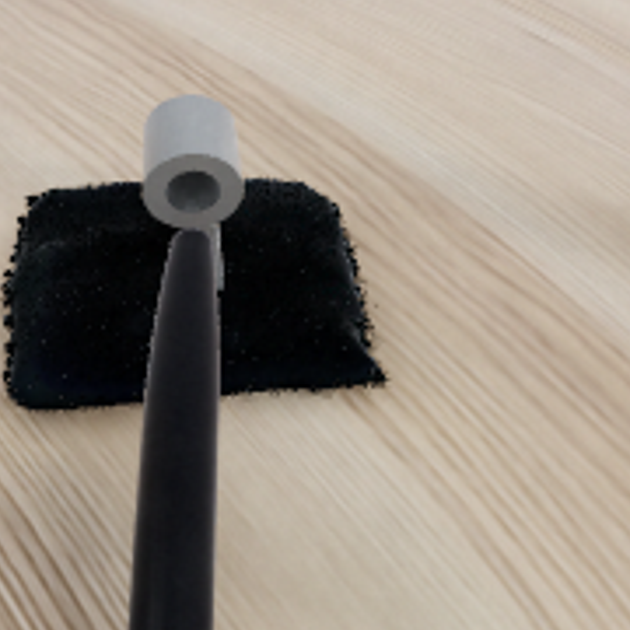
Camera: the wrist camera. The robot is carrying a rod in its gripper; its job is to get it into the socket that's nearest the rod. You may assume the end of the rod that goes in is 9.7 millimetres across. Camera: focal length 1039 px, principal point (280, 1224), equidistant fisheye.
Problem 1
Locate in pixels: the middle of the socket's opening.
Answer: (193, 191)
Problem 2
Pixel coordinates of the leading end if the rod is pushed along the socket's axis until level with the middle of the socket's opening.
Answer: (190, 192)
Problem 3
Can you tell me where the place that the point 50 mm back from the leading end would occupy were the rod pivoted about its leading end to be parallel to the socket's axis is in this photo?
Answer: (200, 382)
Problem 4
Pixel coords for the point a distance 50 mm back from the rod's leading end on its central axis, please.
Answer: (181, 397)
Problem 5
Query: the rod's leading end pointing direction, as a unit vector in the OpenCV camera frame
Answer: [-0.01, -1.00, 0.04]
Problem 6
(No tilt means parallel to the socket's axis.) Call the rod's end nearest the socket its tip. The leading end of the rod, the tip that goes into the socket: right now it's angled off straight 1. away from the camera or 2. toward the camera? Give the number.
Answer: 2
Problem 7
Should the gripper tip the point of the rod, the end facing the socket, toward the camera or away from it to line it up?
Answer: Away from it
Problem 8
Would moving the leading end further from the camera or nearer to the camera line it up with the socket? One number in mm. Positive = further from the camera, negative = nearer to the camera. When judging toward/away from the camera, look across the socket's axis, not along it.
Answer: 0.0
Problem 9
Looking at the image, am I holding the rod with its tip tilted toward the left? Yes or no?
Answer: No
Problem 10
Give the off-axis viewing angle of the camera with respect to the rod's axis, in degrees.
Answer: 33°
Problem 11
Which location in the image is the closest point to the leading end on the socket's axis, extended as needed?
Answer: (195, 237)
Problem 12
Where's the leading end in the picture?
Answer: (192, 237)
